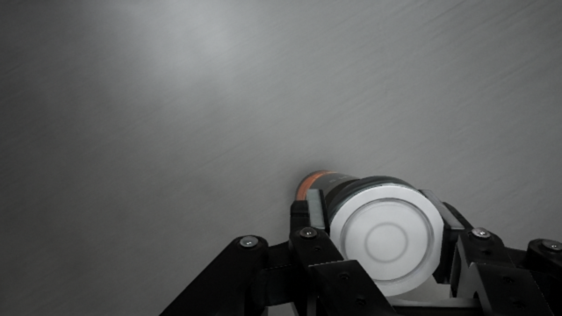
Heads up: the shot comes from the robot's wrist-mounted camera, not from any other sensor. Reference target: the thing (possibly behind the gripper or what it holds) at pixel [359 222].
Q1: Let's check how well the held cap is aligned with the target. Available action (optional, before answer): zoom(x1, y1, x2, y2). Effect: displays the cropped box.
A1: zoom(250, 66, 500, 316)
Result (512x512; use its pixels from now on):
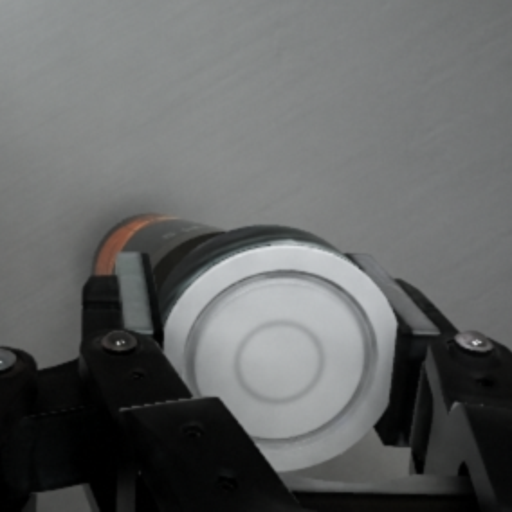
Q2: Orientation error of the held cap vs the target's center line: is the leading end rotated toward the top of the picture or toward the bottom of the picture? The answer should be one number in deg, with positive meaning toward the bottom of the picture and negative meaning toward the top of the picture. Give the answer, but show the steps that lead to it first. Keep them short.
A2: Leading end at [261, 332]
10 mm back along its center line: [275, 355]
If it were straight, that would be at [280, 344]
The difference has a component of 11.4 px toward the bottom of the picture
At about 5.89 px/mm, that's 11.4 / 5.89 = 1.9 mm
Its tail end leans asin(1.9 / 10) = 11° that way, so its leading end points toward the top of the picture
=> -11
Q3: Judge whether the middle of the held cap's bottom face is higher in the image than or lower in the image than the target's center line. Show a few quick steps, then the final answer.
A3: Leading end at [261, 332], target at [223, 320]
Gap along the axis ≈ 37.1 mm
Pushed straight on, it lands at [207, 299]
Its miss has a component of 20.6 px toward the top of the picture
Scale that way ≈ 4.39 px/mm
Offset = 20.6 / 4.39 = 4.7 mm
=> Higher
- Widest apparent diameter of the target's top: 178 px
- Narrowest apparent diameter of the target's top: 171 px
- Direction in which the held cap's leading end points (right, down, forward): [0.00, -0.22, 0.98]
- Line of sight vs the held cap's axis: 26 degrees
